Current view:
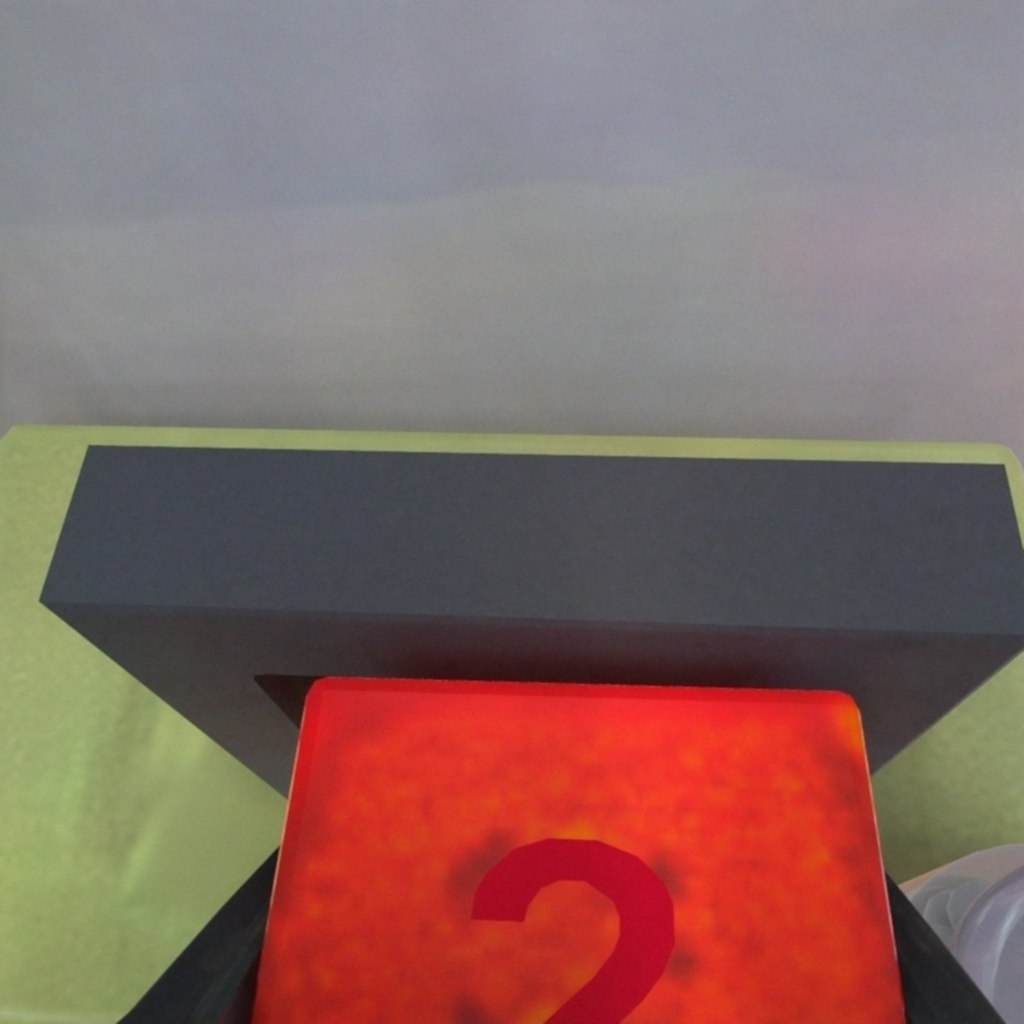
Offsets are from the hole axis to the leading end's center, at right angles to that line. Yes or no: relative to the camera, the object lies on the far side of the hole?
No
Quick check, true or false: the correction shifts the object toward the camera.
False
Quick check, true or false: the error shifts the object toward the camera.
True
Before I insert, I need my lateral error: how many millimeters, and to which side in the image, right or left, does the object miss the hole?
11.9 mm, right
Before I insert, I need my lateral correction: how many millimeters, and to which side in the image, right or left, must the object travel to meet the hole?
11.9 mm, left
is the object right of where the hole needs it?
yes
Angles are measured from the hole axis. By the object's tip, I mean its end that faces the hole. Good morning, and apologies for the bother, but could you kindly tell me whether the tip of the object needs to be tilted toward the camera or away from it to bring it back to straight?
Toward
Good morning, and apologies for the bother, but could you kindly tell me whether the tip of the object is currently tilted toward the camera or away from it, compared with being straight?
Away
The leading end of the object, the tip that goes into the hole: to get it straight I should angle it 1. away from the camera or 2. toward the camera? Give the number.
2
